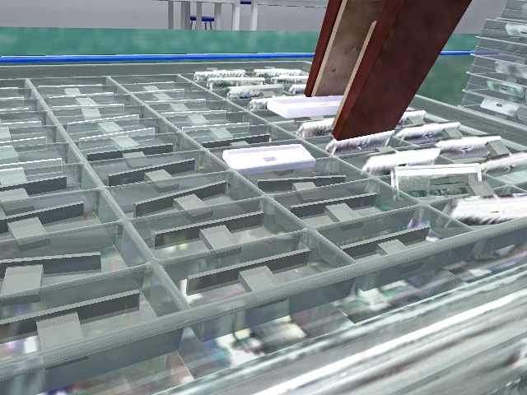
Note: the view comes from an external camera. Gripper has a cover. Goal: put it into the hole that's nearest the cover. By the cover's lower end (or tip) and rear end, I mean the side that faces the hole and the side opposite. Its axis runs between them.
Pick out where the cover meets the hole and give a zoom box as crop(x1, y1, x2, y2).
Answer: crop(180, 0, 470, 290)
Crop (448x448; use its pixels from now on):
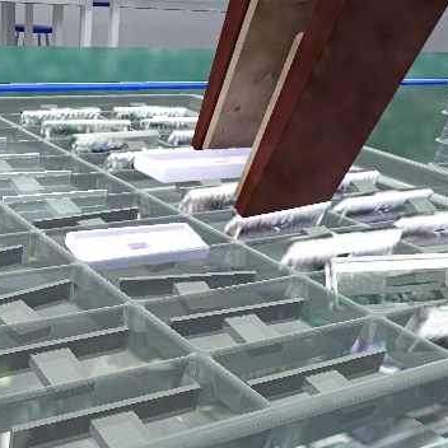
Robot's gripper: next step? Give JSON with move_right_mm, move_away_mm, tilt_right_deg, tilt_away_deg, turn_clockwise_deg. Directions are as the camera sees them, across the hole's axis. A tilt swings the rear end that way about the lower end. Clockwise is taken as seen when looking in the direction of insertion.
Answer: {"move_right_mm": -3.4, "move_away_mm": -2.3, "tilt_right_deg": 0, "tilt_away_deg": 0, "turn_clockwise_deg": -1}
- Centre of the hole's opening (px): (191, 269)
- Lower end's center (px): (219, 170)
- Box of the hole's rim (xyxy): [87, 243, 293, 300]
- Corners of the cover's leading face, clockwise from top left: (132, 168), (267, 160), (302, 173), (162, 183)
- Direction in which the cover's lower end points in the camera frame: [-0.08, 0.91, 0.40]
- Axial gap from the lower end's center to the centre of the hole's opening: 22.1 mm
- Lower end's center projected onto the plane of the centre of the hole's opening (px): (207, 267)
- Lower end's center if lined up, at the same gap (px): (203, 171)
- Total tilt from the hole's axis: 0°
